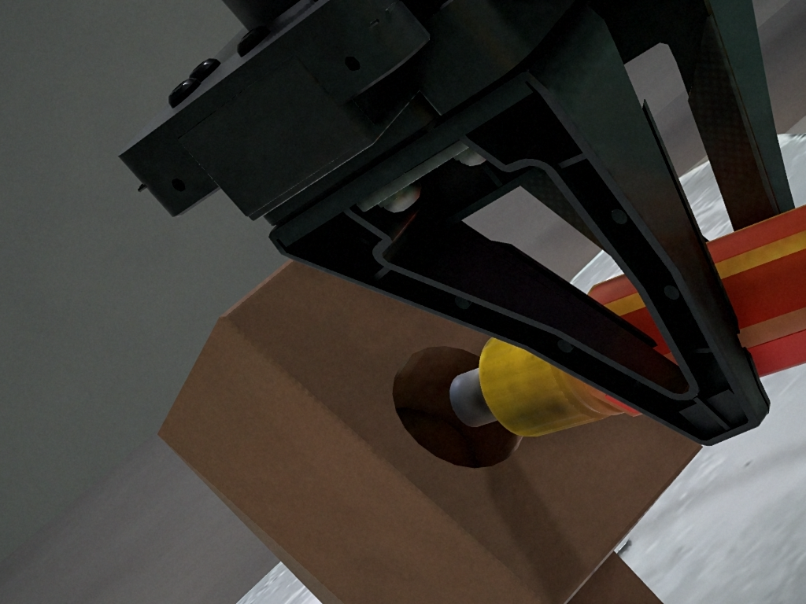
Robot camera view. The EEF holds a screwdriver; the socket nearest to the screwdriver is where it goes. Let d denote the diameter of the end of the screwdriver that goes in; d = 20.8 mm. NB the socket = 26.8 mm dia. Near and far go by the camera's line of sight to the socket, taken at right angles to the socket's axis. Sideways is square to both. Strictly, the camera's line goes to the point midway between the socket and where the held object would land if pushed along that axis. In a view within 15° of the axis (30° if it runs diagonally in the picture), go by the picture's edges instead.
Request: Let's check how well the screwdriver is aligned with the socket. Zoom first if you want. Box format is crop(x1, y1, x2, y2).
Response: crop(280, 190, 680, 590)
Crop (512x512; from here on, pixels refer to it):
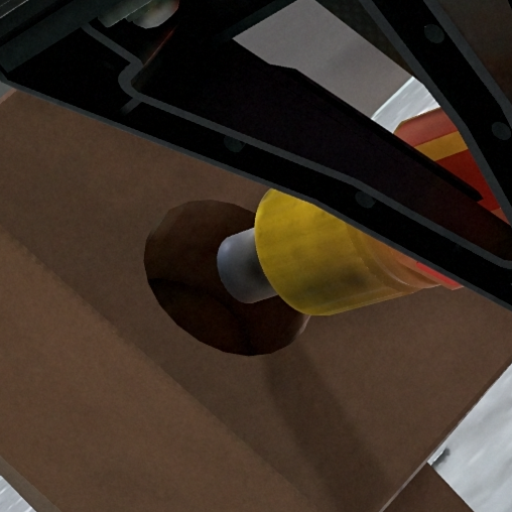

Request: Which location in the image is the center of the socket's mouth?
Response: (229, 276)

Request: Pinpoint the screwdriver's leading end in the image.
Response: (238, 270)

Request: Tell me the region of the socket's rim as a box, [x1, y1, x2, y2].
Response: [143, 199, 313, 355]

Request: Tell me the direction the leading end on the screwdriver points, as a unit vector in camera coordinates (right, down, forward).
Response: [-0.66, 0.27, 0.70]

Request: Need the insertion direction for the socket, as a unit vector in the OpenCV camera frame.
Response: [-0.36, 0.57, 0.74]

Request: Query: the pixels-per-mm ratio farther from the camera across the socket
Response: 5.2

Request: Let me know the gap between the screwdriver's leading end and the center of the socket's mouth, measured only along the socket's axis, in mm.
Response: 2.8

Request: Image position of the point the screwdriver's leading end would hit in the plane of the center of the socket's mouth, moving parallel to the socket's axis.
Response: (231, 280)

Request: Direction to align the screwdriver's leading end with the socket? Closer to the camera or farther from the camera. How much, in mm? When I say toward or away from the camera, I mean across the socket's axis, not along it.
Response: 0.4 mm farther

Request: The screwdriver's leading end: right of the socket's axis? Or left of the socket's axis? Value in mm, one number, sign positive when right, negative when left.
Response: 0.6

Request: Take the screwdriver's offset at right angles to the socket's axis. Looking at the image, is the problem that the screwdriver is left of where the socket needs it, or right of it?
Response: It's right of it.

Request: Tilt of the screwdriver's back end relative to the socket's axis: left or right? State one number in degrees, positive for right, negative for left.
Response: 25

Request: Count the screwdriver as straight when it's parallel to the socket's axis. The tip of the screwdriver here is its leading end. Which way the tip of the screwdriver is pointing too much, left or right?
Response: It points too much to the left.

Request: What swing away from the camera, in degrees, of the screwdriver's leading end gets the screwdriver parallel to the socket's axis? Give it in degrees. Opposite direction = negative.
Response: -1
